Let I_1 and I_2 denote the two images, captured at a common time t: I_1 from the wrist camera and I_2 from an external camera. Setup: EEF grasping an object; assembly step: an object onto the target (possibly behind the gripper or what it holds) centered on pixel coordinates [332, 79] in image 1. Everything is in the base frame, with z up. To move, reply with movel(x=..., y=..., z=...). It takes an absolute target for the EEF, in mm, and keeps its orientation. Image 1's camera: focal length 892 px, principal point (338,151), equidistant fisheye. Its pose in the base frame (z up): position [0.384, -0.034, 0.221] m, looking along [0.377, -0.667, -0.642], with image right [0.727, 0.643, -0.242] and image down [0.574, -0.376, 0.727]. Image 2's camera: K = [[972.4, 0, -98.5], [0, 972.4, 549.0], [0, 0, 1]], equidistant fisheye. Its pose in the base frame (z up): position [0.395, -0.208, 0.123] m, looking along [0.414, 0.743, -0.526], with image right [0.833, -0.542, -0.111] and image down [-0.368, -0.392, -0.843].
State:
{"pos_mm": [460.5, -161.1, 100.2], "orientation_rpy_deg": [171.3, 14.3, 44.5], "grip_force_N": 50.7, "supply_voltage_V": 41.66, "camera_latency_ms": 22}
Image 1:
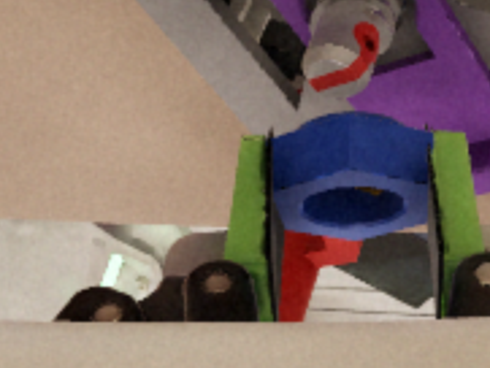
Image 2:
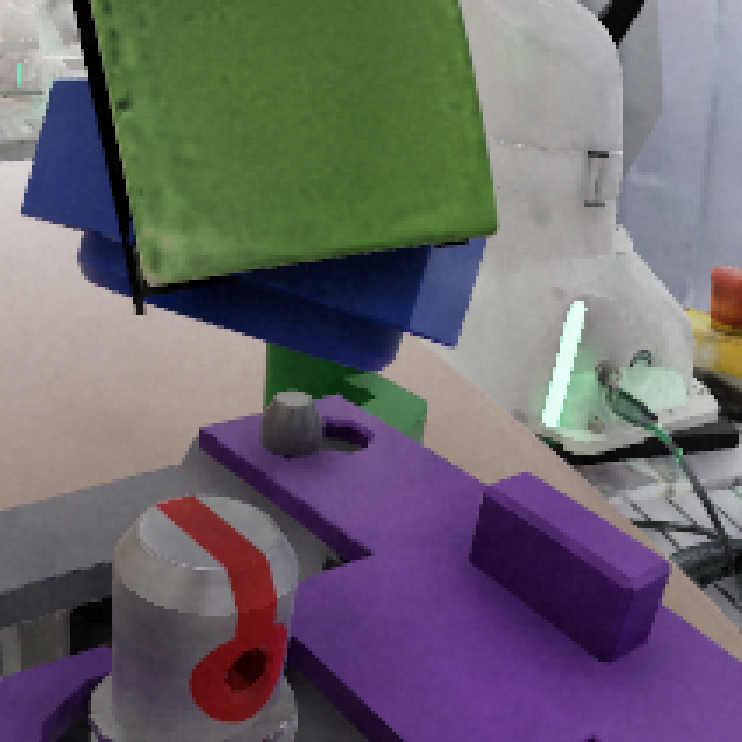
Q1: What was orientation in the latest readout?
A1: [171.3, 14.3, 44.5]
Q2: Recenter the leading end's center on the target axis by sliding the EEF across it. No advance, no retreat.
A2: movel(x=453.4, y=-165.2, z=100.2)
